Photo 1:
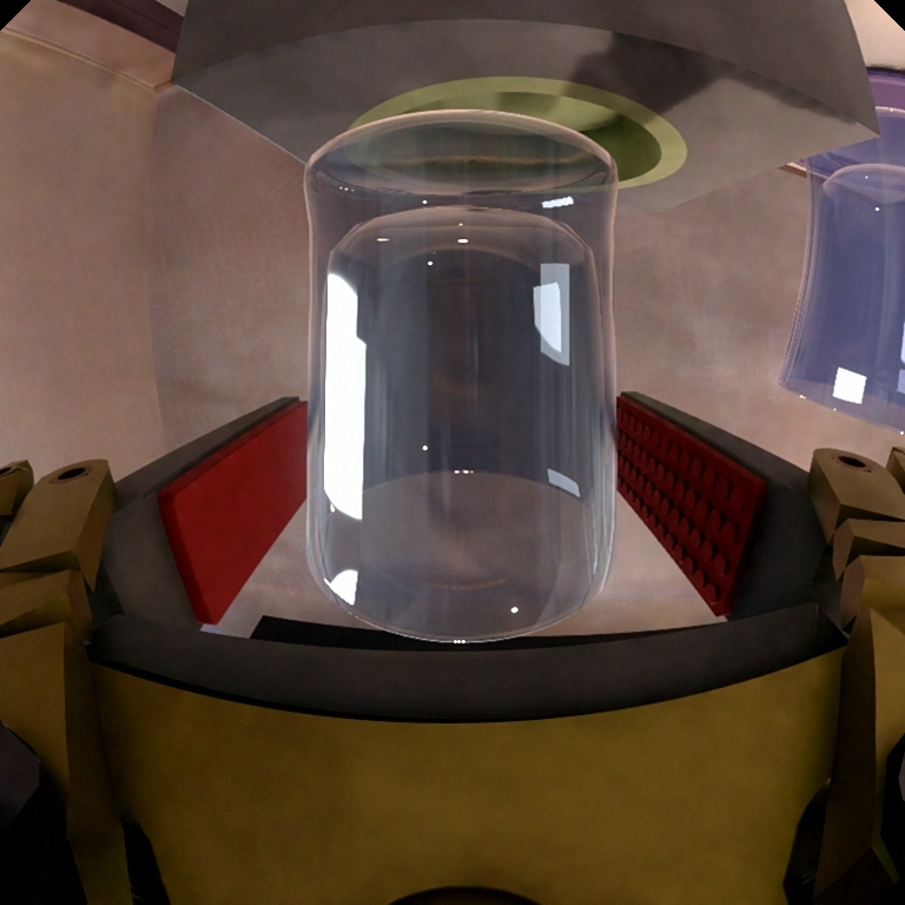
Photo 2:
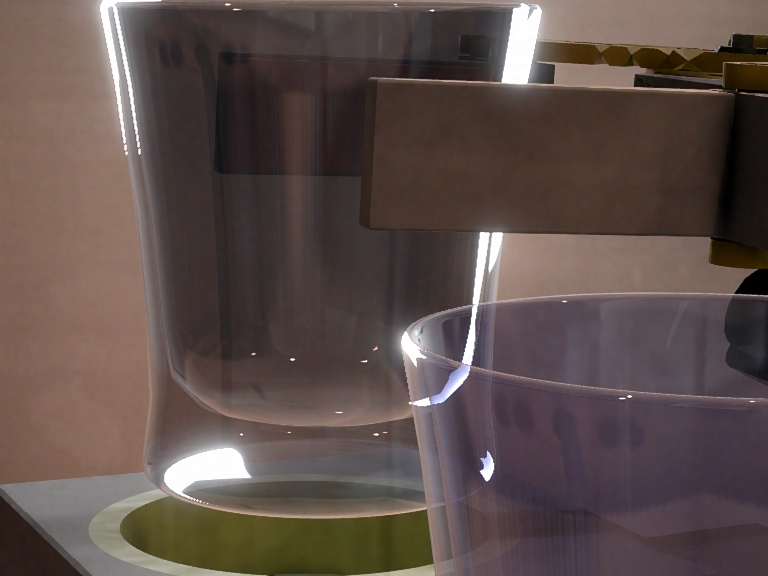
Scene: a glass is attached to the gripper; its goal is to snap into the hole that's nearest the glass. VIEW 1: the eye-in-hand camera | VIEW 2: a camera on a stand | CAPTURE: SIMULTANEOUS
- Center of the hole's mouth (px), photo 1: (515, 154)
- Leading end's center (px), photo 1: (461, 165)
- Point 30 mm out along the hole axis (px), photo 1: (514, 281)
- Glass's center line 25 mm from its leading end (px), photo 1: (461, 280)
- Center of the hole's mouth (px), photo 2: (306, 524)
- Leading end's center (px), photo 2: (319, 476)
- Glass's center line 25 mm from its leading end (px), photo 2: (320, 338)
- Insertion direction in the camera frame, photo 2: [-0.01, 0.99, 0.14]
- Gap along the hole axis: 5.3 mm
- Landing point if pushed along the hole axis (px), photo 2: (319, 505)
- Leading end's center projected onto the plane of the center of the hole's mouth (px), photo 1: (461, 143)

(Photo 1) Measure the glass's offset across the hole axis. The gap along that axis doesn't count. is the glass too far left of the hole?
yes

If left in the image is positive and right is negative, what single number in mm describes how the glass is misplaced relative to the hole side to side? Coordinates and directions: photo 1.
+11.4 mm

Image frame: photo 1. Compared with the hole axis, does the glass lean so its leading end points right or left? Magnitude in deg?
0 degrees

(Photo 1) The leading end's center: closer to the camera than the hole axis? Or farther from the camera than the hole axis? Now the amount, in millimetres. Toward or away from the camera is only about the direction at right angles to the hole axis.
7.2 mm closer

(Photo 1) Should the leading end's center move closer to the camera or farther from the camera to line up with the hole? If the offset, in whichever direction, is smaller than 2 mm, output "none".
Farther
